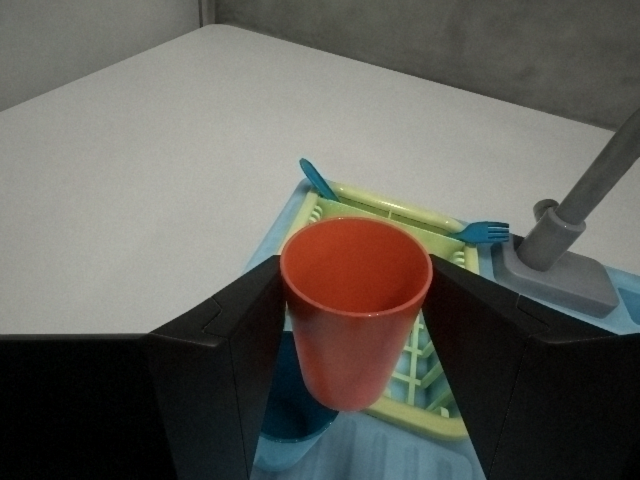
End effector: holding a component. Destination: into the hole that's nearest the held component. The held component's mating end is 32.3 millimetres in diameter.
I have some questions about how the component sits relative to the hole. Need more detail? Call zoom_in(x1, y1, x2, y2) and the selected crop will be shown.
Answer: zoom_in(140, 170, 450, 480)
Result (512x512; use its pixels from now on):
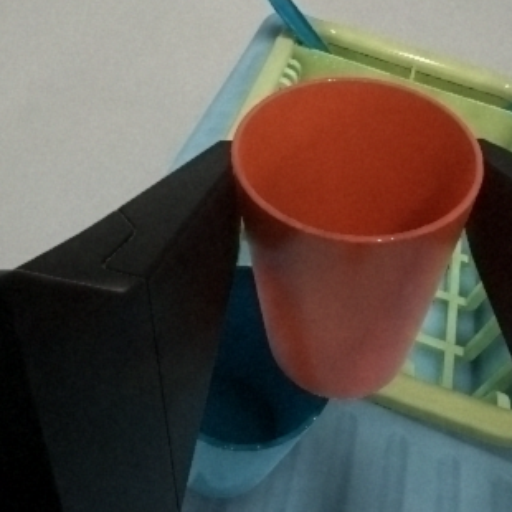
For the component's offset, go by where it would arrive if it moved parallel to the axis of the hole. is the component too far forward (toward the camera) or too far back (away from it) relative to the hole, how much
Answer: too far back, 9 mm
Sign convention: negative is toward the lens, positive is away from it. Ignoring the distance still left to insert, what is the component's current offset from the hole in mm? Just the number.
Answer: 9
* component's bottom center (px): [338, 331]
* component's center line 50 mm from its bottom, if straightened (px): [406, 185]
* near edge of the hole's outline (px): [208, 436]
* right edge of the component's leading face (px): [409, 352]
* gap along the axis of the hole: 5 mm
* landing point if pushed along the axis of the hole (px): [333, 342]
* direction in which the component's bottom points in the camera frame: [-0.01, 0.79, 0.61]
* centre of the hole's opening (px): [246, 347]
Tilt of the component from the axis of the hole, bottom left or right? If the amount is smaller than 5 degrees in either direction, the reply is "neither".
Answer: right
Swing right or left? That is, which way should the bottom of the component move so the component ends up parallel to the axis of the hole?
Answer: left
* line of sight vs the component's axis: 33 degrees
